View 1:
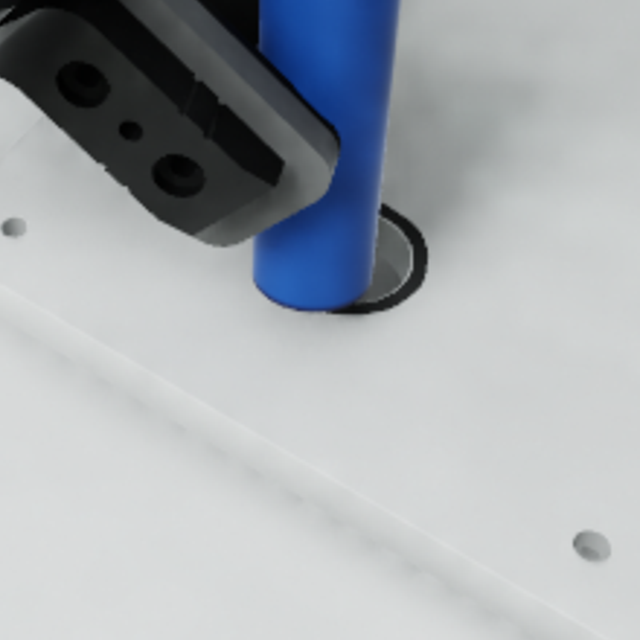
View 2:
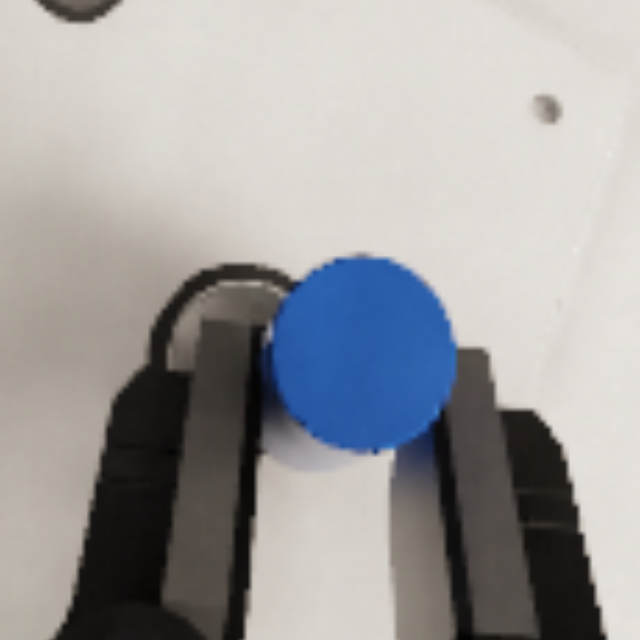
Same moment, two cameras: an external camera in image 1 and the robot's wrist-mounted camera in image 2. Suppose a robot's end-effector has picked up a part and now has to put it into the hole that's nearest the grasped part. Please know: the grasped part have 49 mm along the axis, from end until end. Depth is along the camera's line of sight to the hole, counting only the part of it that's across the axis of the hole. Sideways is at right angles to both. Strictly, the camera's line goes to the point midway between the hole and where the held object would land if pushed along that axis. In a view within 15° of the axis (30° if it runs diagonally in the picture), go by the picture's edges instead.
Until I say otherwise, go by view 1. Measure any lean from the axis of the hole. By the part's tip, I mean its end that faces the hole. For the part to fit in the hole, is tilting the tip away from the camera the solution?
Yes

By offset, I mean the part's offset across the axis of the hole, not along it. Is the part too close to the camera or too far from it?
Too close

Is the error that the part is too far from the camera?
No

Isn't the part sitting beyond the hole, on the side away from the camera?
No

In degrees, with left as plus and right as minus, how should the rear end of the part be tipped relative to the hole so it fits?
-1.9°

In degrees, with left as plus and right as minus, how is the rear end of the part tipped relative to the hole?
+1.9°

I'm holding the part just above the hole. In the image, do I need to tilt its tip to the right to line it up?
No

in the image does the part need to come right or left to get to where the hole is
right

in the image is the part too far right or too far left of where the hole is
too far left
